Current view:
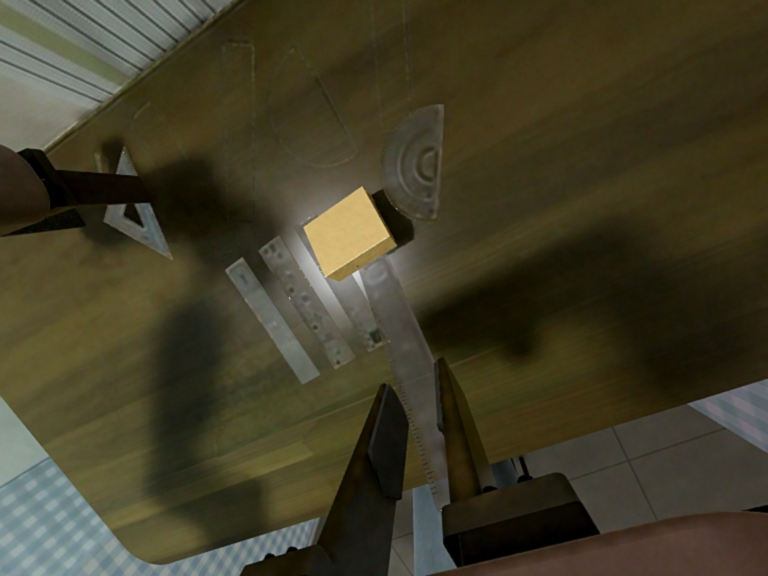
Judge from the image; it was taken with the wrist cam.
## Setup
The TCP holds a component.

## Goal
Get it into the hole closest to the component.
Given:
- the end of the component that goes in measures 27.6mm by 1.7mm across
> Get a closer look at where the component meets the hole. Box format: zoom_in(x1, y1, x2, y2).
zoom_in(300, 200, 480, 380)
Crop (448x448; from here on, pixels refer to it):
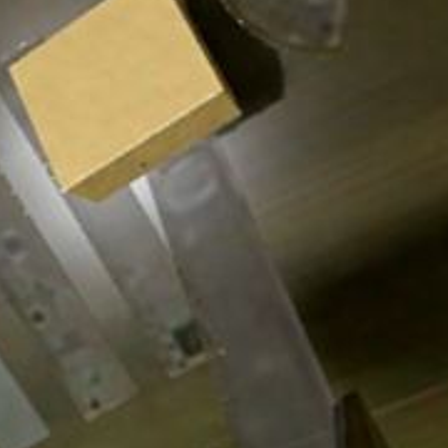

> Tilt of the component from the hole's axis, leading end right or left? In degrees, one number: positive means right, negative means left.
4

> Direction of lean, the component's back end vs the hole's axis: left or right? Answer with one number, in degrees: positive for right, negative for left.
-4

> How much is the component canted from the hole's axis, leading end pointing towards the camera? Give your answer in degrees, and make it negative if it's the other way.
-19

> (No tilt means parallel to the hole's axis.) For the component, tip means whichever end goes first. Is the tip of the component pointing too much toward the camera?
No

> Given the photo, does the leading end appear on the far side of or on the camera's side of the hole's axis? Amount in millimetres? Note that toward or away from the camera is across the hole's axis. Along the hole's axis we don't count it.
far side, 0.3 mm

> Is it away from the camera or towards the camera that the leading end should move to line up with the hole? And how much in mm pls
towards, 0.3 mm
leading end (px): [180, 153]
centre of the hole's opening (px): [180, 142]
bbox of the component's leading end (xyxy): [146, 132, 215, 174]
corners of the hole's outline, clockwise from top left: [139, 164], [217, 116], [221, 120], [145, 168]
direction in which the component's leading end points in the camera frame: [-0.29, -0.75, 0.59]
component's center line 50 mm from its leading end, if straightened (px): [248, 285]
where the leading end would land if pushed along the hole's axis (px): [176, 145]
